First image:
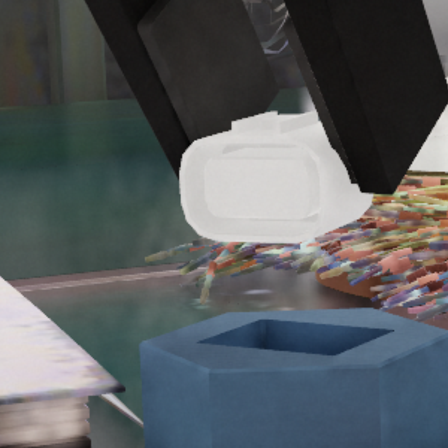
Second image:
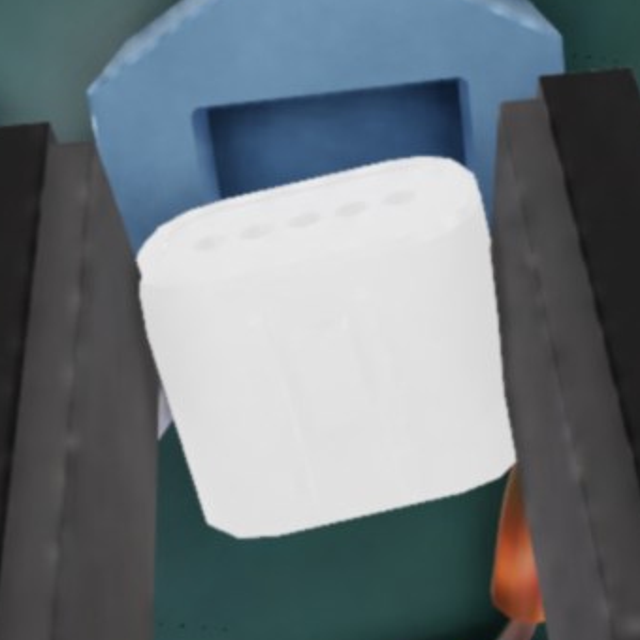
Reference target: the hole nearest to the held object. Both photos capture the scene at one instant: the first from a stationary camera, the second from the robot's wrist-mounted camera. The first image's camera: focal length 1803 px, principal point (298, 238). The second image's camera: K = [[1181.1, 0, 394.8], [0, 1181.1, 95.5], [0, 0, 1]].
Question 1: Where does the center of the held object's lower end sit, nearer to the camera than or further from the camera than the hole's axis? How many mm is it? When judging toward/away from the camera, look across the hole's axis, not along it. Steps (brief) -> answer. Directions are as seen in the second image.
The second image: leading end at (334, 289), hole at (341, 194)
The first image: leading end at (281, 231), hole at (296, 336)
Let g be the gap along the axis, d the offset away from the second image's camera, and s the offset to the right in the second image
s ≈ -0.9 mm
In the second image it looks 8.9 mm out along the axis: 0.33 g + 0.94 d + 0.01 s = 8.9
In the first image it looks 19.5 mm out along the axis: 0.98 g - 0.17 d - 0.13 s = 19.5
Solving: g = 20.2 mm, d = 2.4 mm
Answer: 2.4 mm further

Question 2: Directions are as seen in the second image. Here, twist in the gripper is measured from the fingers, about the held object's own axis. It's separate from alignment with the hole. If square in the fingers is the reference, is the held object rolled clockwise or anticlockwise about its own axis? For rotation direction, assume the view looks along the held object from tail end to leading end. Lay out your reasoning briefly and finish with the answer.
Across its leading end, its midline runs from (213, 318) to (456, 260)
Square in the fingers, that would run from (209, 301) to (459, 277)
So it's rolled about 8° anticlockwise
Answer: anticlockwise

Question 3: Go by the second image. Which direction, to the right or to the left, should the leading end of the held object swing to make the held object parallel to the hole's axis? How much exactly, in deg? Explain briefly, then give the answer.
Leading end at (334, 289)
20 mm back along its center line: (336, 399)
If it were straight, that would be at (336, 395)
The difference has a component of 0.5 px to the right
At about 12.81 px/mm, that's 0.5 / 12.81 = 0.0 mm
Its tail end leans asin(0.0 / 20) = 0° that way
Answer: 0°

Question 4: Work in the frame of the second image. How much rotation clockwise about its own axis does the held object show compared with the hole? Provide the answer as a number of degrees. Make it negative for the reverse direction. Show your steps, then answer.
Across its leading end, its midline runs from (213, 318) to (456, 260)
Matched to the hole, that would run from (210, 304) to (459, 274)
So it's rolled about 7° anticlockwise
Answer: -7

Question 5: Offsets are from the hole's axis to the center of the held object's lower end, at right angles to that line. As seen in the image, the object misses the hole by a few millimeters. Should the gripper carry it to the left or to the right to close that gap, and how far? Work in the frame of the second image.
To the right, 0.9 mm

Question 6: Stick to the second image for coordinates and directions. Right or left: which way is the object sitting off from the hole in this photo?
left

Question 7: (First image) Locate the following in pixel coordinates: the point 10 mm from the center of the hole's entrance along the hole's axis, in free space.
(294, 284)

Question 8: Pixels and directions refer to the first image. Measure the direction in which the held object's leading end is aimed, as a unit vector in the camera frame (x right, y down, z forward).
[0.05, 0.98, 0.17]

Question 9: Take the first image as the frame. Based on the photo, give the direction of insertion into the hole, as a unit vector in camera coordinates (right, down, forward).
[0.04, 0.99, 0.16]

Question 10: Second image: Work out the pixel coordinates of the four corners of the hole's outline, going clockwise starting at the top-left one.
(189, 108), (467, 76), (486, 276), (221, 309)

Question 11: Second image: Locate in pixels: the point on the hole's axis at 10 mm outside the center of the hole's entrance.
(342, 227)

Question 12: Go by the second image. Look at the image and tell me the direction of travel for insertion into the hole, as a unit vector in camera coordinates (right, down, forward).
[-0.05, -0.25, 0.97]

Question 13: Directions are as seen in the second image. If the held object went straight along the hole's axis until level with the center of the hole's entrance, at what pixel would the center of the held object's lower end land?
(334, 214)

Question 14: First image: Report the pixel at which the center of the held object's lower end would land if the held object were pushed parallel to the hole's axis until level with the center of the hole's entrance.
(285, 338)
